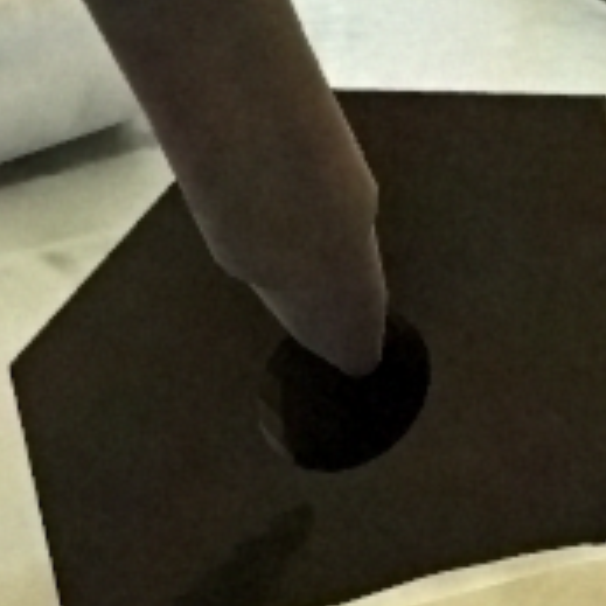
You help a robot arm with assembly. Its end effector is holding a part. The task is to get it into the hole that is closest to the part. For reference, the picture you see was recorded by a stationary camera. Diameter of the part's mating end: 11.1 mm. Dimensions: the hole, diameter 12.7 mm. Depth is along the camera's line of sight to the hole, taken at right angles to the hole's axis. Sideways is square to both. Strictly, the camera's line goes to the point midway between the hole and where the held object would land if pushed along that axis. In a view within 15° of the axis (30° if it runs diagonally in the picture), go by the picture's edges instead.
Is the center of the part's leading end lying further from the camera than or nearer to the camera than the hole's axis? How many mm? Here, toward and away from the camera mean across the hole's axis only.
nearer, 3.6 mm
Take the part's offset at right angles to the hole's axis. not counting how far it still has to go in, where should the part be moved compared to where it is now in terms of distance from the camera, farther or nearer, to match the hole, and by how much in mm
farther, 3.6 mm
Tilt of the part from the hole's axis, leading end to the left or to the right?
left
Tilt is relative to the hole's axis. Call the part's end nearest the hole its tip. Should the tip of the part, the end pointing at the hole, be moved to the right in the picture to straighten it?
Yes
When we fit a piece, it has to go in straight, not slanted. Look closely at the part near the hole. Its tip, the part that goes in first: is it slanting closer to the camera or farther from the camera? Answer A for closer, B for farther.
A
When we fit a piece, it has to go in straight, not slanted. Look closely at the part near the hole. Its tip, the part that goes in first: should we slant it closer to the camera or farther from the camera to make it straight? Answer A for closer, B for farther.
B
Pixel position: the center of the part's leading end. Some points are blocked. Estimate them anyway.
(361, 360)
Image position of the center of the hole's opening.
(342, 386)
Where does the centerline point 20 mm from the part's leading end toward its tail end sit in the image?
(273, 174)
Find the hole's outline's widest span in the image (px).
186 px
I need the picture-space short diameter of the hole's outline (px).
151 px
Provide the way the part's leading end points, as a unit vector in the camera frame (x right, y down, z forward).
[0.28, 0.57, 0.77]
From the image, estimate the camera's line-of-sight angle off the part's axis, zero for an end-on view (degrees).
39 deg
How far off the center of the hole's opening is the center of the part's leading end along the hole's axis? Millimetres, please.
5.9 mm
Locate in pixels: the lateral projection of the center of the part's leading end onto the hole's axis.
(308, 348)
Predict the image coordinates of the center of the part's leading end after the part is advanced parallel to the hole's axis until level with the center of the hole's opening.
(394, 398)
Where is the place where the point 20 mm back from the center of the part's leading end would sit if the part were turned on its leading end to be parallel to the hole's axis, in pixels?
(237, 216)
